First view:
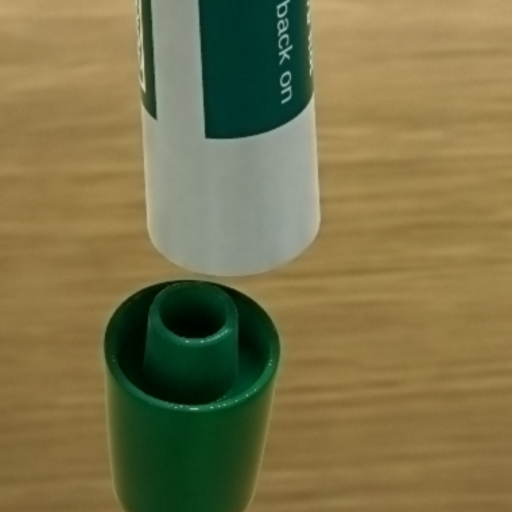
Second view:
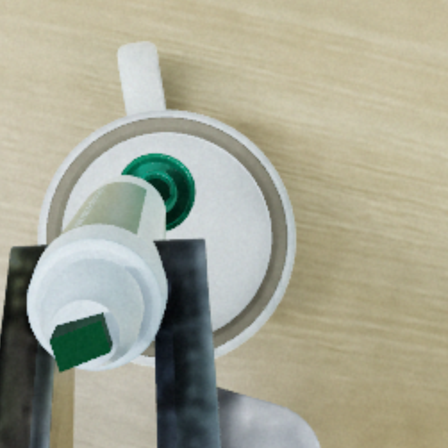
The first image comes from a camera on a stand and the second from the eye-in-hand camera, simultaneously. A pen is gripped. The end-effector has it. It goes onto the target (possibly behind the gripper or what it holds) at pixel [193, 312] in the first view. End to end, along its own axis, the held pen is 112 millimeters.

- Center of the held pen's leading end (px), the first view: [234, 226]
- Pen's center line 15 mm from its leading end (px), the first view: [228, 110]
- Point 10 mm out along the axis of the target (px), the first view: [196, 247]
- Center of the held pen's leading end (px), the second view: [125, 215]
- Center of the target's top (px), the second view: [155, 189]
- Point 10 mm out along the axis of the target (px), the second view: [154, 184]
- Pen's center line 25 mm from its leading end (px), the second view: [120, 230]
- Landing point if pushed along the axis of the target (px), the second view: [125, 217]
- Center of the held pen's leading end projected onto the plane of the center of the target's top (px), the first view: [232, 254]

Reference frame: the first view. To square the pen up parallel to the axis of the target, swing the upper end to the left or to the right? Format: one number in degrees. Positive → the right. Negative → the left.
+5

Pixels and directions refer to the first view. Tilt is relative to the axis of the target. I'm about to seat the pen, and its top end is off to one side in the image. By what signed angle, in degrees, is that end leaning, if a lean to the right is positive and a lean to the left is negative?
-5°

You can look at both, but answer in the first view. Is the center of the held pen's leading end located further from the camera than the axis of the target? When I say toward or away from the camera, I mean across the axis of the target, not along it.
Yes

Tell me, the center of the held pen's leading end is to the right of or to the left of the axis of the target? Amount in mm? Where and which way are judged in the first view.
3.8 mm right

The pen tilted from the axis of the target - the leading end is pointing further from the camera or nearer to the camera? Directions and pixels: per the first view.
Nearer

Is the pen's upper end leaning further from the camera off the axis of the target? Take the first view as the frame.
Yes

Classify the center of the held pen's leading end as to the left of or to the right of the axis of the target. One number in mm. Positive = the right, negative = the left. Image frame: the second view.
-6.8

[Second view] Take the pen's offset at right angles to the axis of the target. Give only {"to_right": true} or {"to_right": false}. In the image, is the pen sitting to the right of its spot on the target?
{"to_right": false}

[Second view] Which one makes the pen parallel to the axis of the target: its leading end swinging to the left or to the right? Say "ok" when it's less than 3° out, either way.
ok
